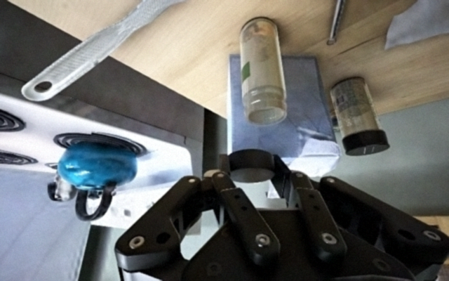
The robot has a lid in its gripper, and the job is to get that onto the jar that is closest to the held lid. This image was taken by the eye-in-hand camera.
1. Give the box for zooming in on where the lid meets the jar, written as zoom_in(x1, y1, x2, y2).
zoom_in(180, 80, 300, 200)
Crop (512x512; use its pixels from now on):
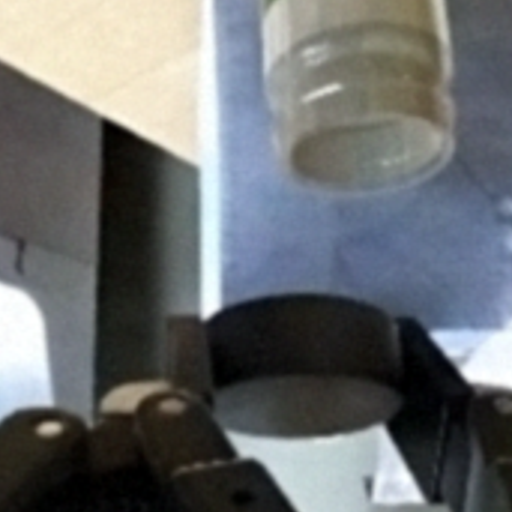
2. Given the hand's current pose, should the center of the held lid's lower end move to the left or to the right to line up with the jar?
right
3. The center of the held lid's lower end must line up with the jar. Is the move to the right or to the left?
right
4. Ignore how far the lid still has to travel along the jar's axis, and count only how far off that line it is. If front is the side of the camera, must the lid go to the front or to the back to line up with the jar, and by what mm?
To the front, 8 mm.
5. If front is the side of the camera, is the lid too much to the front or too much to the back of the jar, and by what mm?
Too much to the back, 8 mm.
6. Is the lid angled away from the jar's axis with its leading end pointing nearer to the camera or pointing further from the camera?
further
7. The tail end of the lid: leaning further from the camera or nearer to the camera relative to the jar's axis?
nearer
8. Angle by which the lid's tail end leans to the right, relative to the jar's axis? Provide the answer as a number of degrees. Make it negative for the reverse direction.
1
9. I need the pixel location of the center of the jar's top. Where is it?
[364, 159]
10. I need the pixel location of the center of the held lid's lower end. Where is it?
[295, 337]
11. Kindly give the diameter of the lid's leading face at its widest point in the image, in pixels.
201 px
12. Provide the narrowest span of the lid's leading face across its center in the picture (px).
81 px
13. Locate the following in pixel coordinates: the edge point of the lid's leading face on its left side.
[196, 343]
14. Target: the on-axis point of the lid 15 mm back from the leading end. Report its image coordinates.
[299, 406]
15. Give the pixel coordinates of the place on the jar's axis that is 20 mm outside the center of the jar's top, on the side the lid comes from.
[372, 248]
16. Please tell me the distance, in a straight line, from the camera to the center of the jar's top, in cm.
17.0 cm
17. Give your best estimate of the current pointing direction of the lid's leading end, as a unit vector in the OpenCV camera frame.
[0.01, -0.87, 0.49]
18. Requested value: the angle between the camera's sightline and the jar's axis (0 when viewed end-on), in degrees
63°
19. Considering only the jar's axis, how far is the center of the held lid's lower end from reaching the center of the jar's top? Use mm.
35 mm
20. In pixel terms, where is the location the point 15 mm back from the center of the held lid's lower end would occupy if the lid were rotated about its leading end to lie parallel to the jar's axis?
[299, 409]
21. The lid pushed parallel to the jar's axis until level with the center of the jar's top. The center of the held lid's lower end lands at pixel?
[286, 184]
